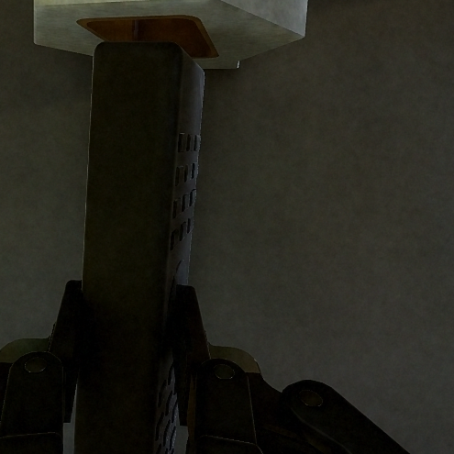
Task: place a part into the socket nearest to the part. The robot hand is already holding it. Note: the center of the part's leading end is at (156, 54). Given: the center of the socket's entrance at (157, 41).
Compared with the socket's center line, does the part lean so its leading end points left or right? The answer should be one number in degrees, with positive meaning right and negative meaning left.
1

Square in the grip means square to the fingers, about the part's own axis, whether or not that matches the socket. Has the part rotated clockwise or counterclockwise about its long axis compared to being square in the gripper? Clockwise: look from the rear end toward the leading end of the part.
Counterclockwise

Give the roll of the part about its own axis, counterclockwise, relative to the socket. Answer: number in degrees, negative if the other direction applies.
1

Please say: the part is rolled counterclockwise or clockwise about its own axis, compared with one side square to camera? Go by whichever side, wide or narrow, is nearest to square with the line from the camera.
Counterclockwise

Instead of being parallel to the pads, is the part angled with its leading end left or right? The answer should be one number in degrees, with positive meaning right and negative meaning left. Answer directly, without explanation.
0

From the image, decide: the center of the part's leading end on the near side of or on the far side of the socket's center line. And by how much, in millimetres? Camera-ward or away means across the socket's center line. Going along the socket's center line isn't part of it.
0.3 mm to the near side
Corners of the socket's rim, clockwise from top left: (80, 21), (192, 17), (214, 56), (134, 57)
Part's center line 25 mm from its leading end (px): (150, 132)
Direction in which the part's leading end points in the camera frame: [0.07, -0.99, -0.13]
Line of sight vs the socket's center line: 78 deg

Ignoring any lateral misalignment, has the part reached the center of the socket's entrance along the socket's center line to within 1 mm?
No
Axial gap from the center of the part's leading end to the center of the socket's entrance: 4.1 mm
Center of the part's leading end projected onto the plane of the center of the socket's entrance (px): (156, 41)
